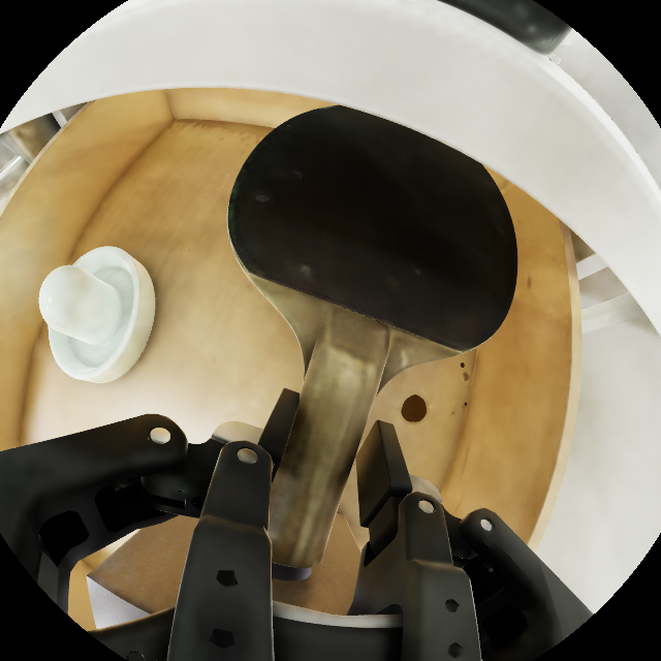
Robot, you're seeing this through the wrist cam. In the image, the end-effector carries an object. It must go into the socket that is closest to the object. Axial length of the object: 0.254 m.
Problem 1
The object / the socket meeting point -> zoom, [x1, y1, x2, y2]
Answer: [130, 280, 500, 650]
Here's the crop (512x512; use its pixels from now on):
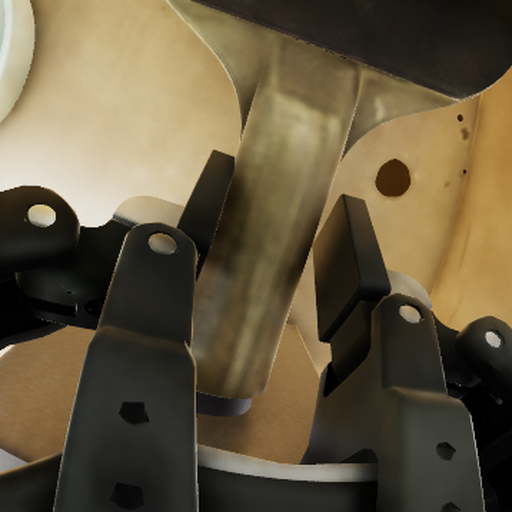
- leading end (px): (208, 372)
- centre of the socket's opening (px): (195, 384)
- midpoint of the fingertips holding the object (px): (276, 204)
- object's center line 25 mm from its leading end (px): (233, 305)
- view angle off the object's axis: 56°
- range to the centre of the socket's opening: 12.7 cm
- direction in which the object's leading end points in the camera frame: [-0.32, 0.92, -0.24]
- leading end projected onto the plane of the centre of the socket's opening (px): (202, 391)
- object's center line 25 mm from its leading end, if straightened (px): (230, 304)
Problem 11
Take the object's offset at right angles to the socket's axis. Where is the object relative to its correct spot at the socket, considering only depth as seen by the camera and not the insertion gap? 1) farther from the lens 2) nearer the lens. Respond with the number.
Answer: 2
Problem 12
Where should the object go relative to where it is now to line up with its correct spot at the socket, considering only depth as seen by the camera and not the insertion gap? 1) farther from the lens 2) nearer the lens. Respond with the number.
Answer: 1
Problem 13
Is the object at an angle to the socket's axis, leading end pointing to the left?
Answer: yes
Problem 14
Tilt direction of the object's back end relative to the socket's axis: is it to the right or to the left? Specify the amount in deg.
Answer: 2° right
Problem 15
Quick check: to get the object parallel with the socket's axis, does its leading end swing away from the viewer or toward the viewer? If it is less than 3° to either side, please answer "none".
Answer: none
